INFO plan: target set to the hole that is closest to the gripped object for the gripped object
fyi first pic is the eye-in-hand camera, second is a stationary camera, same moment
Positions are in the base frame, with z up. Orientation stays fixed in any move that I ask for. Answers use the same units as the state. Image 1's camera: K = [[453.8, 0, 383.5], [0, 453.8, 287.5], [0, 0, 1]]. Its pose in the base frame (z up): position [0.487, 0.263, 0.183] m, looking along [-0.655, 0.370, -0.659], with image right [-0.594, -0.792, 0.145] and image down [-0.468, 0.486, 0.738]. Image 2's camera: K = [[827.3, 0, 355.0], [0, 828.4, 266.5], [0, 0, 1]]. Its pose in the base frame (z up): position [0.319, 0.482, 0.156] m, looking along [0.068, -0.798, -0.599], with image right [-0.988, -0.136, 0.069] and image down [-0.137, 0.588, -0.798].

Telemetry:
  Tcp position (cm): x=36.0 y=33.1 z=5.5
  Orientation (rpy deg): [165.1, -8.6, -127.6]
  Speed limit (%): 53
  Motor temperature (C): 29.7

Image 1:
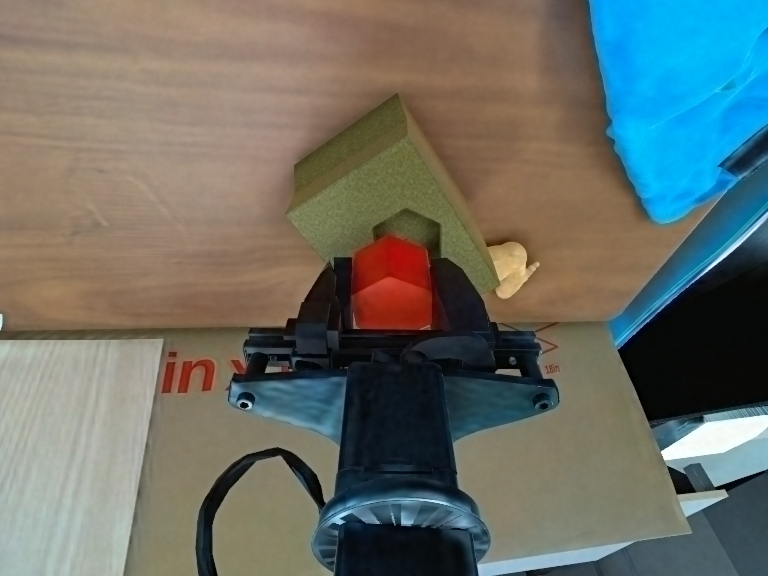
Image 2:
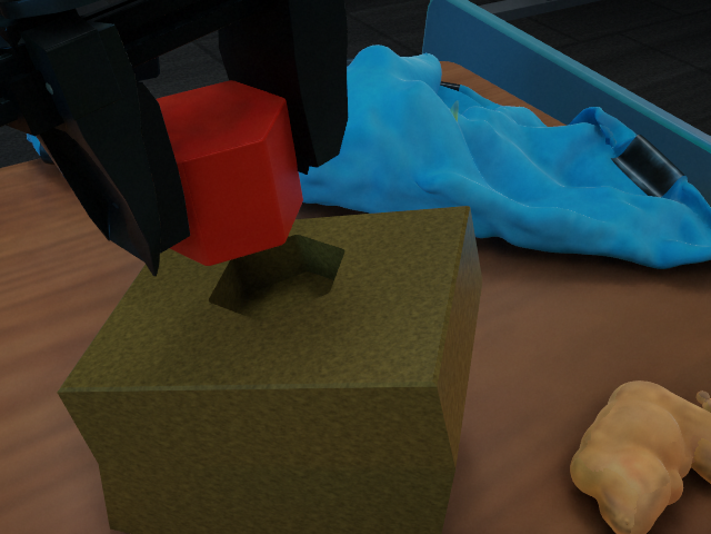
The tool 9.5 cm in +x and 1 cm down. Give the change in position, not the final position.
x=9.5 y=0.0 z=-1.0
